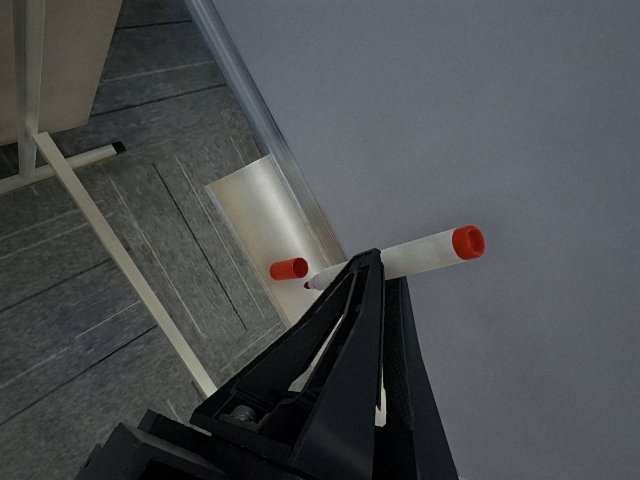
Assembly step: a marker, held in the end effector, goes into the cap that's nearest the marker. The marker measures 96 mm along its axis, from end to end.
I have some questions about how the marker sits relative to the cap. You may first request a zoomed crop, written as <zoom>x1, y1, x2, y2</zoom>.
<zoom>260, 240, 360, 340</zoom>
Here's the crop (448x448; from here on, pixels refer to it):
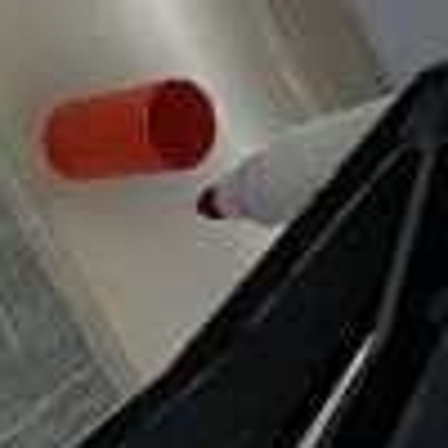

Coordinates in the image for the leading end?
(200,207)

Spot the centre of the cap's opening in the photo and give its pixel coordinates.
(180,124)

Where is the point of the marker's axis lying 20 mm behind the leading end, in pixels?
(303,179)

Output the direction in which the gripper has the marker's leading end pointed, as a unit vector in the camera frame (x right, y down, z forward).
[-0.56, 0.24, 0.79]

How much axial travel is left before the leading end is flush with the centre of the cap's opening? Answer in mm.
1.1 mm

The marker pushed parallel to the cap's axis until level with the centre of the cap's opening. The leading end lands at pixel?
(194,207)

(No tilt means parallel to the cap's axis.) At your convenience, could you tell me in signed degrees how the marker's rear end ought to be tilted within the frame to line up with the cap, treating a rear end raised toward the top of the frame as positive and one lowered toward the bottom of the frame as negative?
-6°

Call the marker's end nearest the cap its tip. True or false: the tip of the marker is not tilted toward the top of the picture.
True

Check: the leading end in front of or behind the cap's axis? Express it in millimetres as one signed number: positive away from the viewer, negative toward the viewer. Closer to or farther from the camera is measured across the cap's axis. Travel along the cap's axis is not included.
+0.7

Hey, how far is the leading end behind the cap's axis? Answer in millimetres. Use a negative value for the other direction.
+0.7

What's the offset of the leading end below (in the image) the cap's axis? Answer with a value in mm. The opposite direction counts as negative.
+9.5

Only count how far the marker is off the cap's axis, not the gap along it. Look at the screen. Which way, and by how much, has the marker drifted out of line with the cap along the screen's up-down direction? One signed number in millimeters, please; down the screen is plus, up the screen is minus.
+9.5 mm
